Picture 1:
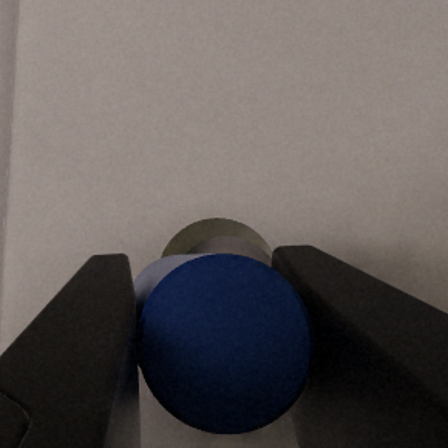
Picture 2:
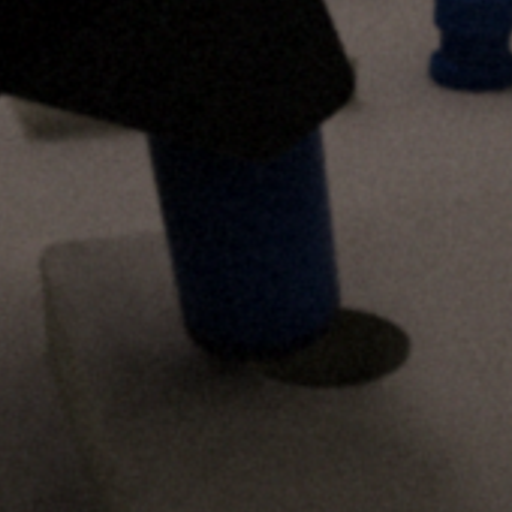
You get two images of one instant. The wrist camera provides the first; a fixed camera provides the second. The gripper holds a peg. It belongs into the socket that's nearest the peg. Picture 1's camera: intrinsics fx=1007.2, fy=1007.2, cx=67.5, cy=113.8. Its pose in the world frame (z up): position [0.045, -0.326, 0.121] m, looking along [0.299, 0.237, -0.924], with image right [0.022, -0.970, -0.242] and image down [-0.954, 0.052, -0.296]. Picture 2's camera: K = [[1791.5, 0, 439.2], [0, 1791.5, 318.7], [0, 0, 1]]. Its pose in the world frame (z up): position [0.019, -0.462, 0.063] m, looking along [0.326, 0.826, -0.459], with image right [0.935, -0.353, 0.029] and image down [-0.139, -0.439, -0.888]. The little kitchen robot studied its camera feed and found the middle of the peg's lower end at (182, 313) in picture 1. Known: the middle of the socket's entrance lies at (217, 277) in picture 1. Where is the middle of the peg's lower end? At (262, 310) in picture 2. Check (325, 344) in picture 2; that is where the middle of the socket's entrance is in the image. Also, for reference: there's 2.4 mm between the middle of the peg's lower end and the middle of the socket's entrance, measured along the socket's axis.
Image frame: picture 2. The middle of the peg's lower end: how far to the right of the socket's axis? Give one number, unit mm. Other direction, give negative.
-6.3
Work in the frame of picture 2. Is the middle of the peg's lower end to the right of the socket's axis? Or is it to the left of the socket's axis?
left
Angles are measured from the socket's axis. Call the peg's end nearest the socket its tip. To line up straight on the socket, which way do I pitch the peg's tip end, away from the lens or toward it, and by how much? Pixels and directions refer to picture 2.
Toward the lens, 14.5°
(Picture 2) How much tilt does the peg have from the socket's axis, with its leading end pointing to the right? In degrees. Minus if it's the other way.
5.6
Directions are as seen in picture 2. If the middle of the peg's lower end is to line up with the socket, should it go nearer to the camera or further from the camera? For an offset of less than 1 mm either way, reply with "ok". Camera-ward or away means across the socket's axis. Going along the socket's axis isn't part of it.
nearer
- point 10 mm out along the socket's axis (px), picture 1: (209, 266)
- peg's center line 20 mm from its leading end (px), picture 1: (196, 322)
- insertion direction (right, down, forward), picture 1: [0.24, 0.30, 0.92]
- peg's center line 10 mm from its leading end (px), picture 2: (250, 233)
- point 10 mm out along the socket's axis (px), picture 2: (325, 254)
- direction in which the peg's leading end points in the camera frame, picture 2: [0.05, 0.74, 0.67]
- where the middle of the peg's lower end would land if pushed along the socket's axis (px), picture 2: (262, 331)
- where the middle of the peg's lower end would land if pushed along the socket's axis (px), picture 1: (184, 315)
